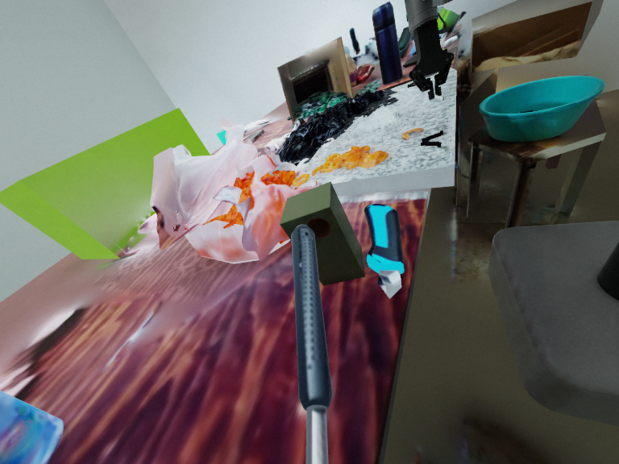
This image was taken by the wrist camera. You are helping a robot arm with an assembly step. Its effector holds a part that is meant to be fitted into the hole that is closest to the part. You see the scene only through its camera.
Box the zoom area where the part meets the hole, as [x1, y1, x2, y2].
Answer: [260, 200, 380, 320]
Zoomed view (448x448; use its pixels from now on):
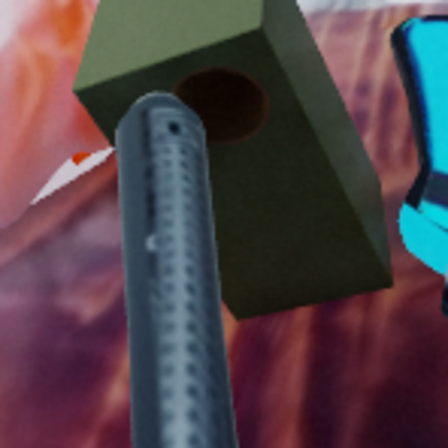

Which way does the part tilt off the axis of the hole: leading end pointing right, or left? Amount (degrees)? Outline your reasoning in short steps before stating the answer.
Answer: Leading end at (158, 112)
50 mm back along its center line: (163, 247)
If it were straight, that would be at (134, 256)
The difference has a component of 28.5 px right
At about 4.52 px/mm, that's 28.5 / 4.52 = 6.3 mm
Its rear end leans asin(6.3 / 50) = 7° that way, so its leading end points left
Final answer: left, 7°

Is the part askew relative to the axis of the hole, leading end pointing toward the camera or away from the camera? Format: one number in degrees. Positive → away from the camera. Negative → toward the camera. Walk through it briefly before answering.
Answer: If it were straight, the part would be seen about 41° from end-on
It's seen about 37° from end-on
Its rear end leans 41 - 37 = 4° toward the camera, so its leading end points away from the camera
Final answer: 4

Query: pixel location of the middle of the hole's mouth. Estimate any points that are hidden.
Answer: (218, 107)

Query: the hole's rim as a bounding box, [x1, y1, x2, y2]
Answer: [172, 69, 266, 141]

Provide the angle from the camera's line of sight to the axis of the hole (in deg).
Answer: 40°

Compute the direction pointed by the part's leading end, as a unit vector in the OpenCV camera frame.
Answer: [-0.05, -0.61, 0.79]

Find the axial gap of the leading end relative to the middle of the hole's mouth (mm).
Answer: 3.4 mm

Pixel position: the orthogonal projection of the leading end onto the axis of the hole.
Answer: (218, 115)

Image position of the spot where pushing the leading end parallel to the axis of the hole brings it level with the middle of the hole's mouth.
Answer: (160, 104)
